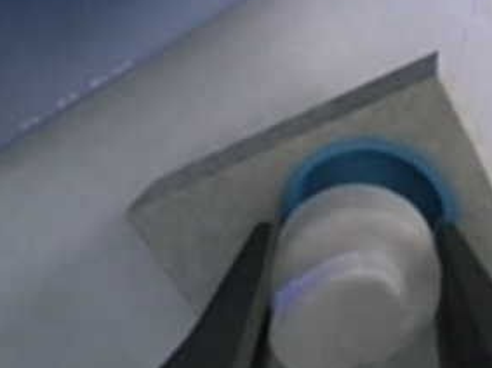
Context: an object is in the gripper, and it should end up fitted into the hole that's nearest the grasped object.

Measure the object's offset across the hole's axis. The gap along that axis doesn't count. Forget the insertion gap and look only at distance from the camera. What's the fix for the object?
Move it toward the camera.
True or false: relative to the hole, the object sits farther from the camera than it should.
True
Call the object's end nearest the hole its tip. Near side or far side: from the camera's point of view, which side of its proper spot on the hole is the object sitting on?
Far side
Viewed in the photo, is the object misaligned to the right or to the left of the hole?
Left
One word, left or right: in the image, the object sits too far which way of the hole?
left
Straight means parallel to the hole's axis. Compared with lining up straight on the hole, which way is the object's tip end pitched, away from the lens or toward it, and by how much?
Away from the lens, 8°
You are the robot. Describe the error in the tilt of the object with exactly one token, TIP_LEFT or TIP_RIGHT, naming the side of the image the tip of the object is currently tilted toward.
TIP_LEFT
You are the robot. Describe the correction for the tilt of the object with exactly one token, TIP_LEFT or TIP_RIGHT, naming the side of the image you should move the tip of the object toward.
TIP_RIGHT
